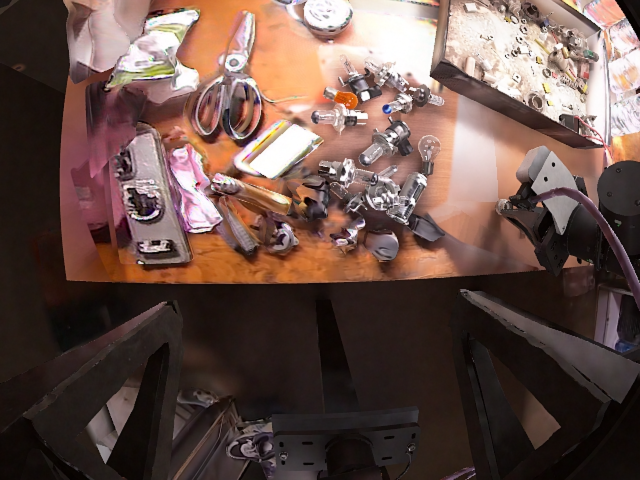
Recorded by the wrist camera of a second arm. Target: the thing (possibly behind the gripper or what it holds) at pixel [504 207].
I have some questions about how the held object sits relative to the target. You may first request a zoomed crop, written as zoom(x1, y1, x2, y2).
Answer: zoom(460, 180, 560, 280)
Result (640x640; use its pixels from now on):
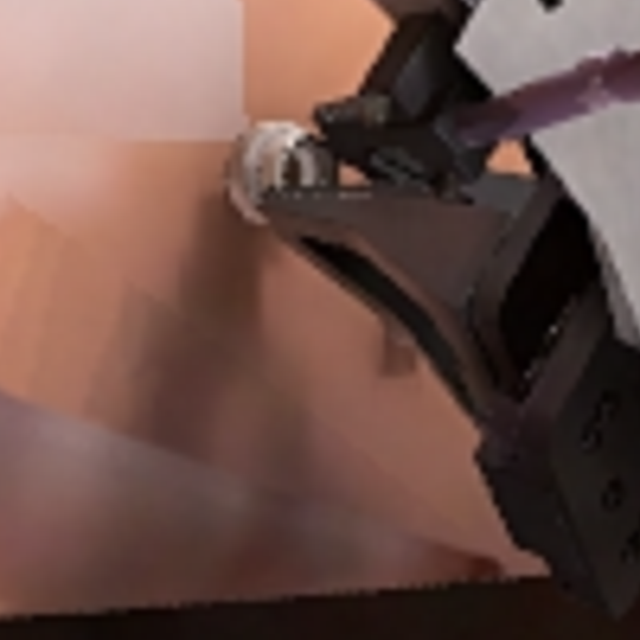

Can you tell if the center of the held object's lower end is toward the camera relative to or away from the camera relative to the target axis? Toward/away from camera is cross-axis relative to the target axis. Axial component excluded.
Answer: toward
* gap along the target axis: 7.0 mm
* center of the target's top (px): (286, 174)

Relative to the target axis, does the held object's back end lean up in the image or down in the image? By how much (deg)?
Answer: Unclear from this view: somewhere between 13° up and 21° down. I'd look again from closer, or from another side.
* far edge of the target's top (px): (325, 172)
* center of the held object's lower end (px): (291, 177)
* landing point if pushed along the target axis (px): (273, 178)
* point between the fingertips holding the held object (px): (301, 172)

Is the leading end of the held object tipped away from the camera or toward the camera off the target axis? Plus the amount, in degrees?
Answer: Unclear from this view: probably between 14° toward and 19° away. I'd look again from closer, or from another side.
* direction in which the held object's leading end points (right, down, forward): [-0.04, -0.07, 1.00]
